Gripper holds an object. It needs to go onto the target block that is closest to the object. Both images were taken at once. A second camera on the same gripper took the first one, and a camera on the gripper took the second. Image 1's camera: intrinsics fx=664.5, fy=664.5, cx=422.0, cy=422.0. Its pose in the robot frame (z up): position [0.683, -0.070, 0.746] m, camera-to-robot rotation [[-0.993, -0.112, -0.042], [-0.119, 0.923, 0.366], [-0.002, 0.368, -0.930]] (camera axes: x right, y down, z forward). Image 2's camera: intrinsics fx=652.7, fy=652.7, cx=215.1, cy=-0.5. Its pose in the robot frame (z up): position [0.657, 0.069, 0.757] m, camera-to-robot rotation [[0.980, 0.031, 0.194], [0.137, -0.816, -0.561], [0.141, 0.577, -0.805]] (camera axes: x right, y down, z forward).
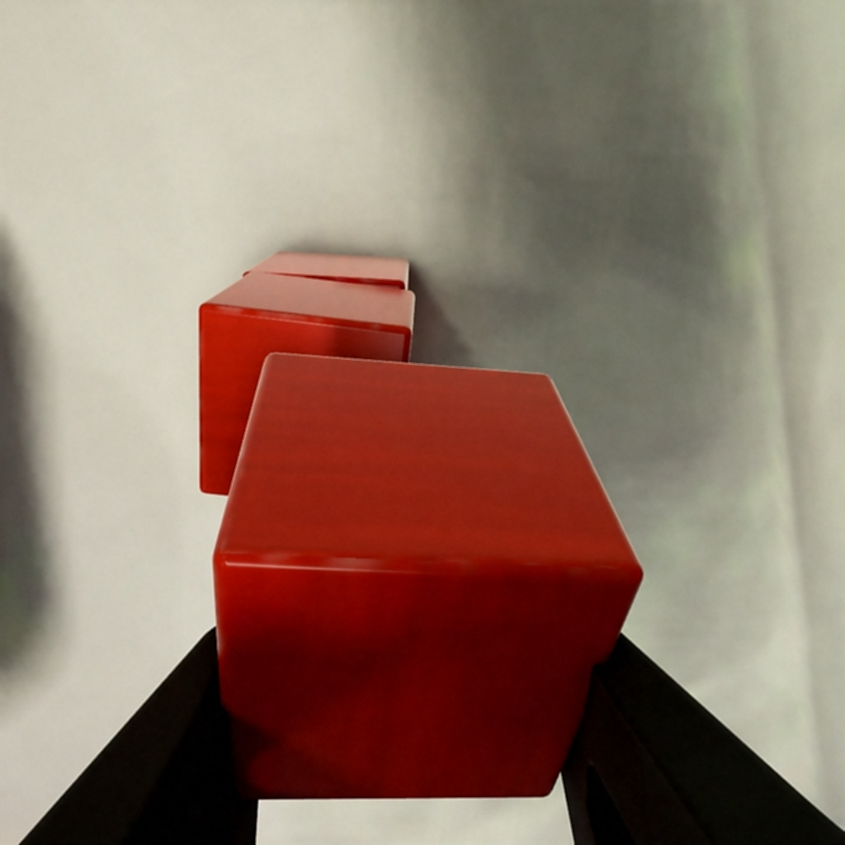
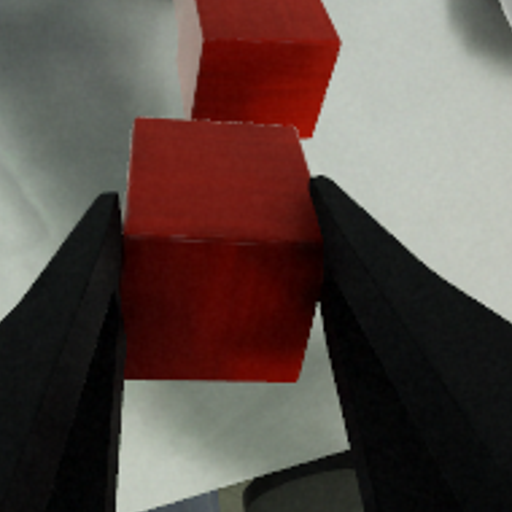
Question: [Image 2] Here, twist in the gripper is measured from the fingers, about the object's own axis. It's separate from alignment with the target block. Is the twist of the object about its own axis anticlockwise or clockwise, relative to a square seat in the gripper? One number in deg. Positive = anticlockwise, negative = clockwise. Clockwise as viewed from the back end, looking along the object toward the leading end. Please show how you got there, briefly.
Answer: Across its leading end, its midline runs from [127, 181] to [284, 188]
Square in the fingers, that would run from [127, 191] to [285, 178]
So it's rolled about 9° clockwise
Answer: -9

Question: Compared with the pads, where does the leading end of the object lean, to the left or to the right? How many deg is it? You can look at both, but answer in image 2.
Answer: 0°

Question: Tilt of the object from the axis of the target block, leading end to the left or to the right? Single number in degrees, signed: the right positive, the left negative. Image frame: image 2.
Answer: 2

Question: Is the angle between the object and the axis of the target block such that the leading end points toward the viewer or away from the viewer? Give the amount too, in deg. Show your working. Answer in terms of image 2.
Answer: If it were straight, the object would be seen about 52° from end-on
It's seen about 40° from end-on
Its back end leans 52 - 40 = 12° toward the viewer, so its leading end points away from the viewer
Answer: 12° away

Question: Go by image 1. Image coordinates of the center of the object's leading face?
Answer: [397, 474]

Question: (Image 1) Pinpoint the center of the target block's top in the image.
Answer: [299, 416]

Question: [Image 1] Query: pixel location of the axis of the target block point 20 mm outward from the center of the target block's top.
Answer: [272, 473]

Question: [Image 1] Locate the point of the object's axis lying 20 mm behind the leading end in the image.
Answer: [406, 600]

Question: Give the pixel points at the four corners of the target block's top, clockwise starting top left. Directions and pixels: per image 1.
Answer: [195, 302], [413, 328], [391, 516], [196, 496]

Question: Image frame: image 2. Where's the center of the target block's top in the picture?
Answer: [262, 94]

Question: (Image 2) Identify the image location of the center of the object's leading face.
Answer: [207, 185]

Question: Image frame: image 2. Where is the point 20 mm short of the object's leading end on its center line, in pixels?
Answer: [213, 262]

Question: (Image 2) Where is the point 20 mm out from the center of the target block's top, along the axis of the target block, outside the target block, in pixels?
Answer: [282, 162]

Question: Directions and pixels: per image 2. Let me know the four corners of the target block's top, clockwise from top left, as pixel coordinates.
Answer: [203, 39], [345, 42], [313, 141], [186, 143]

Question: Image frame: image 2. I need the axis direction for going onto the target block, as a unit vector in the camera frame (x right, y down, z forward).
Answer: [-0.14, -0.58, 0.80]

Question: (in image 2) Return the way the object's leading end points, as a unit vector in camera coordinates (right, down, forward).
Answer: [-0.07, -0.41, 0.91]

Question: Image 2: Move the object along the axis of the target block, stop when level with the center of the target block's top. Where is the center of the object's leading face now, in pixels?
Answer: [194, 104]

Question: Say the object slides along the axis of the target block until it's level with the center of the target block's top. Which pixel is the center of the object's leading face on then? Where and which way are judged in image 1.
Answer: [403, 409]

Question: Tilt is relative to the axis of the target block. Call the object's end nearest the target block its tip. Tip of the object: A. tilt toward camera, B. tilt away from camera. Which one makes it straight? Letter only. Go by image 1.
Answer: B

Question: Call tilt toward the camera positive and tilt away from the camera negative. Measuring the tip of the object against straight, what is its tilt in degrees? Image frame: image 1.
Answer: +10°

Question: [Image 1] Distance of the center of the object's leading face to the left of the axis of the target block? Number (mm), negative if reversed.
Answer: -14.9

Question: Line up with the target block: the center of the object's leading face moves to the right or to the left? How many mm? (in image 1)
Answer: 14.9 mm left
